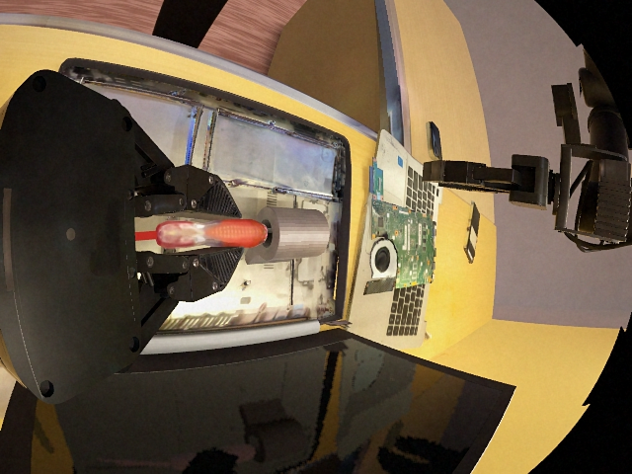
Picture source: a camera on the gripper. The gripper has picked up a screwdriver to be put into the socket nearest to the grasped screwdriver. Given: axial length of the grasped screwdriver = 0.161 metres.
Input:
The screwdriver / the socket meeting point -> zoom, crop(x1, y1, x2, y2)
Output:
crop(170, 170, 330, 330)
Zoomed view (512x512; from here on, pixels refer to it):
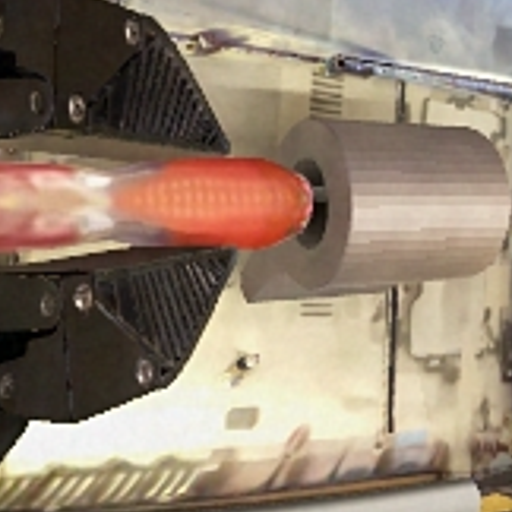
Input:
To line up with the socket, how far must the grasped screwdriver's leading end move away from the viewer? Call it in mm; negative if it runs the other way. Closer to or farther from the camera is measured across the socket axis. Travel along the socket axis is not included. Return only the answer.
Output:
8.0
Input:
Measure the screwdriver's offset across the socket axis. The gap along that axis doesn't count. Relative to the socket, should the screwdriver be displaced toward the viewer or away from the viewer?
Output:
Away from the viewer
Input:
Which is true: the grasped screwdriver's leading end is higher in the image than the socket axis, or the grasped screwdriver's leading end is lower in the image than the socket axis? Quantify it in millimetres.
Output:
higher, 0.7 mm
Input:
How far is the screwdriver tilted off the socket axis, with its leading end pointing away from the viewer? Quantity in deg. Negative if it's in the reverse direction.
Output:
0
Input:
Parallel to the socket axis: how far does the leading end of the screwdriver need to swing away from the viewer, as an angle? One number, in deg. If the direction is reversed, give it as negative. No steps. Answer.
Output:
0
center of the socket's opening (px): x=306, y=203
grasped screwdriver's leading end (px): x=302, y=201
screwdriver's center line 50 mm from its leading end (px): x=119, y=205
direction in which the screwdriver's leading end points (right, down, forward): [0.77, -0.03, 0.64]
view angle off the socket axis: 61°
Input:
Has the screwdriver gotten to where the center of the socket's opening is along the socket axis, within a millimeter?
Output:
no
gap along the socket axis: 5.5 mm
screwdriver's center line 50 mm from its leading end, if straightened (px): x=119, y=203
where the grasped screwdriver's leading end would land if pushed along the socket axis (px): x=321, y=201
